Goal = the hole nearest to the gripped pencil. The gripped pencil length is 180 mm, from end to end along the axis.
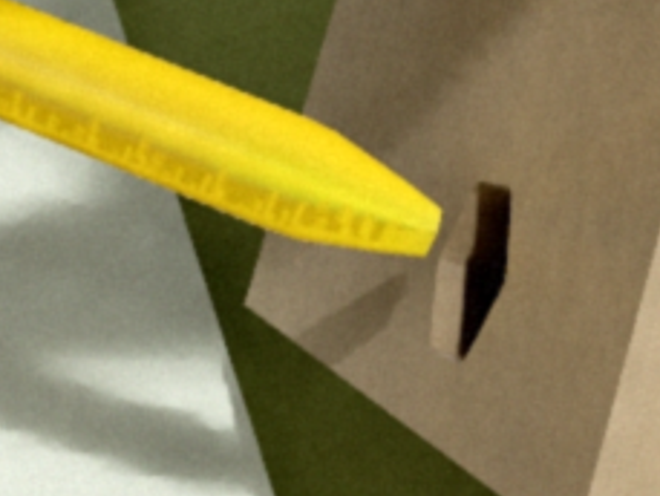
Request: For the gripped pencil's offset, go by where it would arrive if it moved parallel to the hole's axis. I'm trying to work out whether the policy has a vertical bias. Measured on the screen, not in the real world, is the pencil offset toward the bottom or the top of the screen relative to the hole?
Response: Top
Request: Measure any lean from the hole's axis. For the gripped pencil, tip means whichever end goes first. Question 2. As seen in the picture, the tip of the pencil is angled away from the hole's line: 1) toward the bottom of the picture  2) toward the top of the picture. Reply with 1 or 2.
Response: 1
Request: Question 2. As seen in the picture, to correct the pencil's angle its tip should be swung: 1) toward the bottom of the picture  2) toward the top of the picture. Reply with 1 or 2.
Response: 2
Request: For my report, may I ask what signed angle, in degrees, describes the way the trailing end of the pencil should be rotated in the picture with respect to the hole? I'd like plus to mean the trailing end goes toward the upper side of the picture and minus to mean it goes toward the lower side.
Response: -4°
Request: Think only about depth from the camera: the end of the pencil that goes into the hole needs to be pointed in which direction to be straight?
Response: Away from the camera
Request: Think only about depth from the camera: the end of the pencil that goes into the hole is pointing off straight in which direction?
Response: Toward the camera
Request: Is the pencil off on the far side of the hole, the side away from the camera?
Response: Yes
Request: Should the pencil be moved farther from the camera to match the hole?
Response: No
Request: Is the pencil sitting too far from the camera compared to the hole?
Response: Yes
